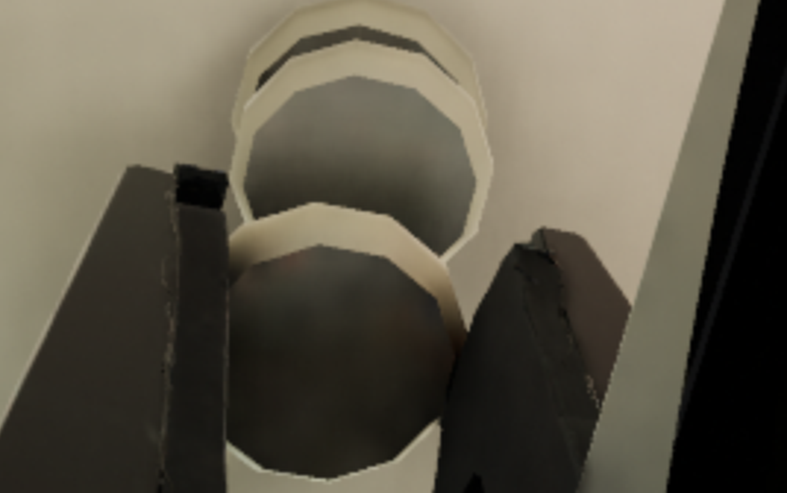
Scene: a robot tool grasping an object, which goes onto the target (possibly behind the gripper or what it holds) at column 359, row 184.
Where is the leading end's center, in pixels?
[320, 329]
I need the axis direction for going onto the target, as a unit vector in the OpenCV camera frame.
[0.02, -0.39, 0.92]
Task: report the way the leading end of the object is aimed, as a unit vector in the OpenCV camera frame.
[-0.09, -0.36, 0.93]
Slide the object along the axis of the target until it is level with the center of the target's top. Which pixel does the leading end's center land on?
[332, 236]
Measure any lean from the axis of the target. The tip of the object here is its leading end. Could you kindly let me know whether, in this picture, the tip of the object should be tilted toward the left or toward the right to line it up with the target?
The tip should be tilted toward the right.
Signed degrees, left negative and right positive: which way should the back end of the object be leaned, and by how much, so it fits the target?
-6°
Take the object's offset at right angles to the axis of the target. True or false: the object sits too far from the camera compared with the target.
True
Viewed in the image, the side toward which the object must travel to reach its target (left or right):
Right
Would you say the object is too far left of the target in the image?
Yes
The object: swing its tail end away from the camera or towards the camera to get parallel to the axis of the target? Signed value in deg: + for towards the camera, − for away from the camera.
-2
